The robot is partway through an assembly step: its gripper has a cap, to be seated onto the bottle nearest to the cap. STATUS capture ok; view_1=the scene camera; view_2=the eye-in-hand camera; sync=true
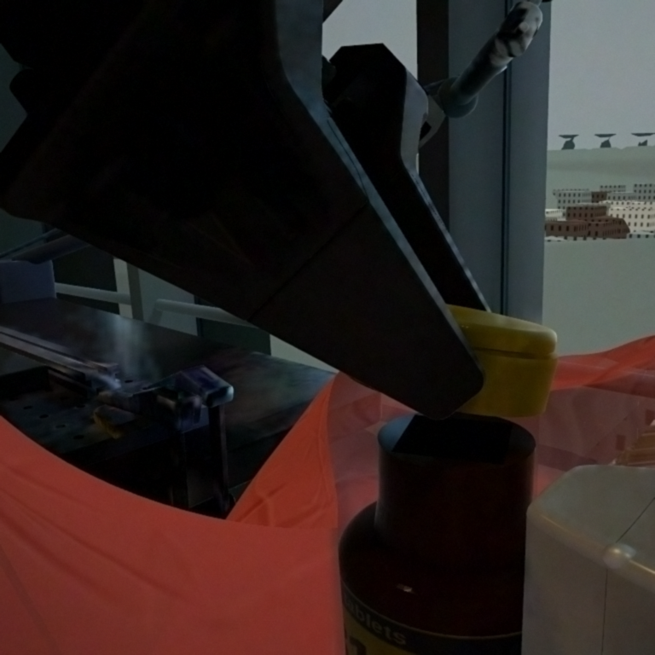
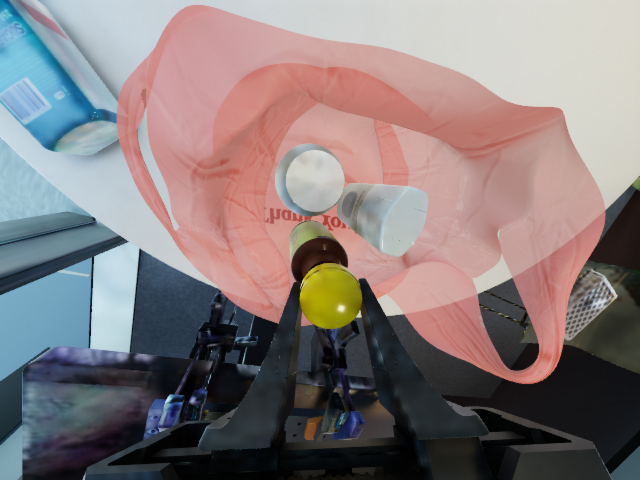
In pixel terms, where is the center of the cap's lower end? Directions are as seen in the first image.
(442, 386)

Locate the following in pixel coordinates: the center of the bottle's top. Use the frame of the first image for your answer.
(454, 436)

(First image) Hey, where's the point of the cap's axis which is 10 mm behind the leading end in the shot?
(451, 337)

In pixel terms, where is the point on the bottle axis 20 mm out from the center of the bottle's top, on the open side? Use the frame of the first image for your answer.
(455, 340)

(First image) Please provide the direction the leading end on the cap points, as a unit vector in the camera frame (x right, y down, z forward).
[-0.16, 0.98, 0.13]

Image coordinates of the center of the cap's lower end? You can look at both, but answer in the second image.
(329, 290)

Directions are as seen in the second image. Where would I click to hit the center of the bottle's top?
(326, 280)

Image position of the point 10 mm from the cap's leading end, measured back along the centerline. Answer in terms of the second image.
(330, 297)

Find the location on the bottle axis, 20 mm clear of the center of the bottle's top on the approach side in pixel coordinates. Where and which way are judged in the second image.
(332, 295)

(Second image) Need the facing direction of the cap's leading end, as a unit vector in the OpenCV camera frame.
[-0.01, -0.16, 0.99]

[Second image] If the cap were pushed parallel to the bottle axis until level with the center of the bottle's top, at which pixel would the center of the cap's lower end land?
(326, 283)

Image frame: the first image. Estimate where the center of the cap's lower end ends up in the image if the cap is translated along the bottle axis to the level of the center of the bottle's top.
(442, 436)

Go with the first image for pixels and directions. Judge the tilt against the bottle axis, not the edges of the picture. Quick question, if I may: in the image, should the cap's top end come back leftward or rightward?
It should come back 10° leftward.

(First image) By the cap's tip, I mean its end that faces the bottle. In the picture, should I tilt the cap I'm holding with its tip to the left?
No

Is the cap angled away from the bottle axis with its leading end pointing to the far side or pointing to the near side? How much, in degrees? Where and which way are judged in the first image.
7 degrees to the near side

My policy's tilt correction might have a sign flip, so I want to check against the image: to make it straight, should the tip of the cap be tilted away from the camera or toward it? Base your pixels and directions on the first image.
The tip should be tilted away from the camera.

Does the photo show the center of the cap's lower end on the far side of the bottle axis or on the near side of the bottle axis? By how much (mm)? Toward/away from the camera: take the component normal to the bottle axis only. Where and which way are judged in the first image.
0 mm

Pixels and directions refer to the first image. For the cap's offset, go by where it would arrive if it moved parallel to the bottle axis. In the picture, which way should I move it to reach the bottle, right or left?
right
